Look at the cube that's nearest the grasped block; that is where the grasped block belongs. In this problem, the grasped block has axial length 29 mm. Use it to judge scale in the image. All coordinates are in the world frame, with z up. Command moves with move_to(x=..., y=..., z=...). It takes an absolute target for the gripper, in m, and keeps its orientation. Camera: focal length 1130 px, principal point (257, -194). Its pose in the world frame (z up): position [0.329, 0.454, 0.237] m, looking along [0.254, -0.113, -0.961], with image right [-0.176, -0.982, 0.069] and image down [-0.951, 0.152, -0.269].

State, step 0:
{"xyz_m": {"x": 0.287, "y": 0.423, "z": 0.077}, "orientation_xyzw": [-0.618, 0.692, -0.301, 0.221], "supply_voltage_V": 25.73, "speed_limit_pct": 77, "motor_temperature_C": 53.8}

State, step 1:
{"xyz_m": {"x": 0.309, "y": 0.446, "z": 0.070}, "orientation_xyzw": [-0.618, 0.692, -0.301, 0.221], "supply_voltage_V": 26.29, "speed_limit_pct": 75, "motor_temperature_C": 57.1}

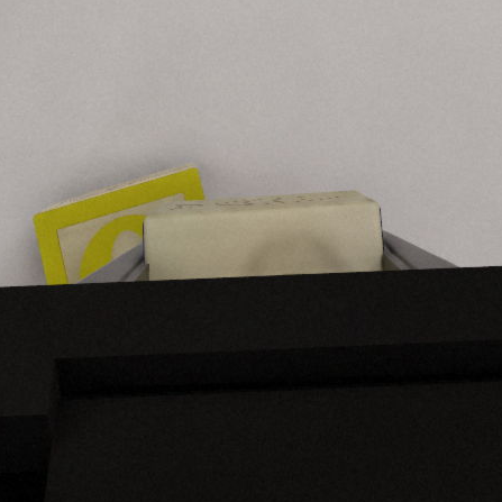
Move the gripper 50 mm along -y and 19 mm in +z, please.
move_to(x=0.309, y=0.396, z=0.089)
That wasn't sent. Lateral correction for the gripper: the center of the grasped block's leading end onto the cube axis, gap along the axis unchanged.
move_to(x=0.312, y=0.465, z=0.070)
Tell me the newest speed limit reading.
75%
